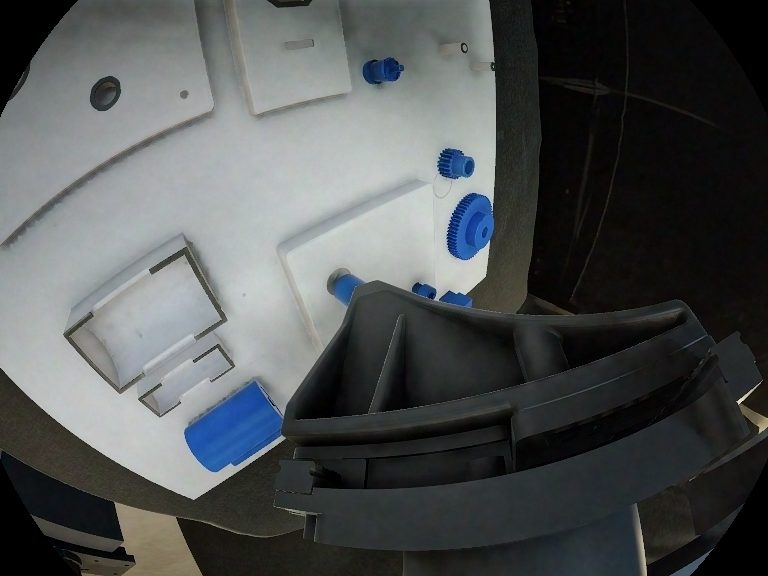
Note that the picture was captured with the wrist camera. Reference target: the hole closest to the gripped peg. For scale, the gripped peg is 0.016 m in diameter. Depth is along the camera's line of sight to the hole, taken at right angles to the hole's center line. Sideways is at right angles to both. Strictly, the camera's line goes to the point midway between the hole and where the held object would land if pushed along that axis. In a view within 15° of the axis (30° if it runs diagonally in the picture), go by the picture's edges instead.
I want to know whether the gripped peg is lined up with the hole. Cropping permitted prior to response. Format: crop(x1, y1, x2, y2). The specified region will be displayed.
crop(280, 230, 380, 330)
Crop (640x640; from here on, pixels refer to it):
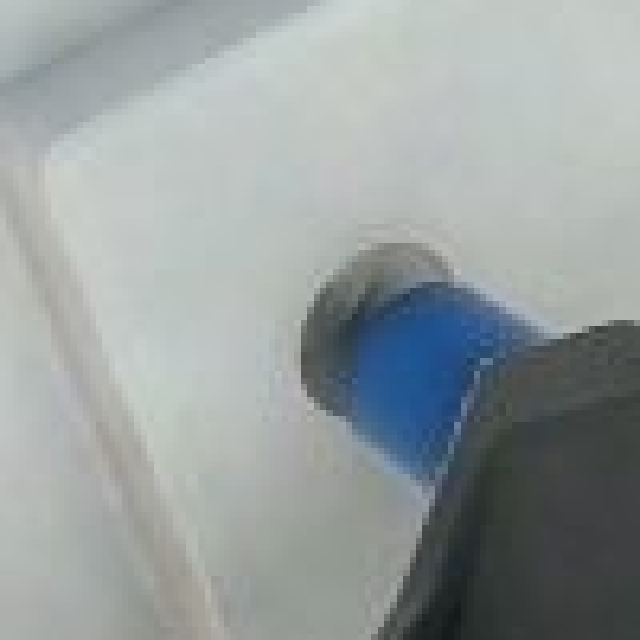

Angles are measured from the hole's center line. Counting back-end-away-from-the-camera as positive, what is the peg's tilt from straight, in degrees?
-11 degrees

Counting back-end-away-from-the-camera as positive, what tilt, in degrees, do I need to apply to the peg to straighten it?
11 degrees

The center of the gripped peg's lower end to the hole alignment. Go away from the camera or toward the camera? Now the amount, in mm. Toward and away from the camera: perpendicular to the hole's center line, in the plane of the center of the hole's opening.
3.3 mm away

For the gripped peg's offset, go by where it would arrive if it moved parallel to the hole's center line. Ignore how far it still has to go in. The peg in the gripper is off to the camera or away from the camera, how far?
To the camera, 3.3 mm.

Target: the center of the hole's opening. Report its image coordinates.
(381, 332)

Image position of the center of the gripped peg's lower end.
(426, 372)

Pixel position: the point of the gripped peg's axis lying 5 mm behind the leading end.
(456, 393)

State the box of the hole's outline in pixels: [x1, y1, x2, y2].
[299, 243, 458, 419]

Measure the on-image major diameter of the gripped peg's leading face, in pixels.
194

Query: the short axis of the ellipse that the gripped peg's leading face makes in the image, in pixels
158

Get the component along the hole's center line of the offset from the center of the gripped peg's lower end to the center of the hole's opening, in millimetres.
10.6

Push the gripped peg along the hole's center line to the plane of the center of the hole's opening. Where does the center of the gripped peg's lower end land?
(355, 321)

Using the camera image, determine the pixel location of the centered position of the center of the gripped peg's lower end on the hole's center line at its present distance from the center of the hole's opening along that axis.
(453, 383)
